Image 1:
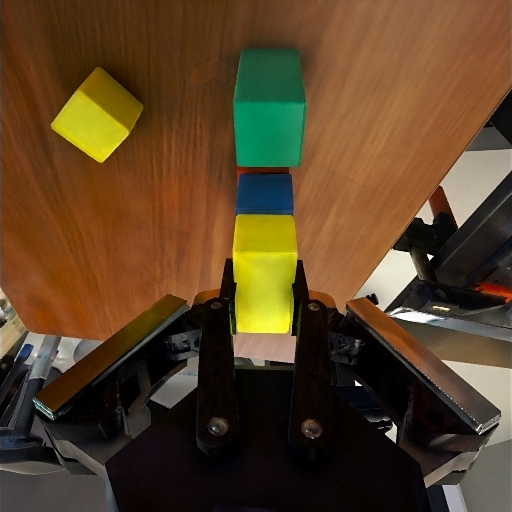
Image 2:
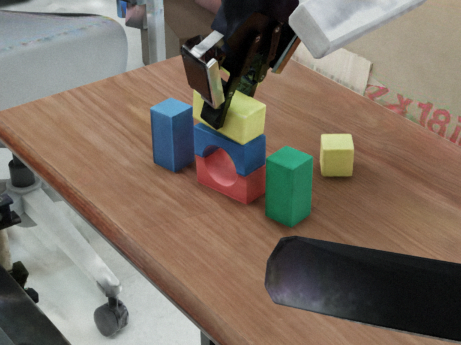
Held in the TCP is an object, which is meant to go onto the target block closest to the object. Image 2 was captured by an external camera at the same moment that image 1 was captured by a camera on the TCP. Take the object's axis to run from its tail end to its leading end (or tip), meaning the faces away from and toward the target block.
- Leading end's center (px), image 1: (263, 257)
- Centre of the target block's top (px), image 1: (263, 250)
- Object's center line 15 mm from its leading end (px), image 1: (263, 277)
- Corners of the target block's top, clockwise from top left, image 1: (234, 208), (294, 209), (286, 283), (239, 282)
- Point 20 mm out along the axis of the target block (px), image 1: (263, 278)
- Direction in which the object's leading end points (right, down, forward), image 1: [0.02, -0.68, 0.73]
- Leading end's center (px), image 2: (227, 125)
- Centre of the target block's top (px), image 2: (229, 130)
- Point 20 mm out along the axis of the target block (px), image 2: (229, 110)
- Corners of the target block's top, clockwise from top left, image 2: (192, 125), (215, 113), (266, 135), (244, 148)
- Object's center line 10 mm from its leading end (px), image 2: (228, 115)
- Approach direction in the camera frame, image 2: [0.01, 0.85, 0.53]
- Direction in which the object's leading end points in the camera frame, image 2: [-0.06, 0.81, 0.59]
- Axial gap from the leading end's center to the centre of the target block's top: 4.1 mm
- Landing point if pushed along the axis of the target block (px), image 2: (227, 129)
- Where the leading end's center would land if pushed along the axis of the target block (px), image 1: (263, 252)
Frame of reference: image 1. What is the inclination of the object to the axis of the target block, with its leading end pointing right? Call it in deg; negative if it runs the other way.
0
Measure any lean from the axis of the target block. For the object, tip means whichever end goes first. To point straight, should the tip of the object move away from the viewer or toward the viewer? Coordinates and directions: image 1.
toward
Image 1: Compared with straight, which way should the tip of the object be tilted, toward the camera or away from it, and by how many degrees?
Toward the camera, 6°
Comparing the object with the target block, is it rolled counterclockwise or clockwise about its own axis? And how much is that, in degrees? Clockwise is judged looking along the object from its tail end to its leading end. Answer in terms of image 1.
0°
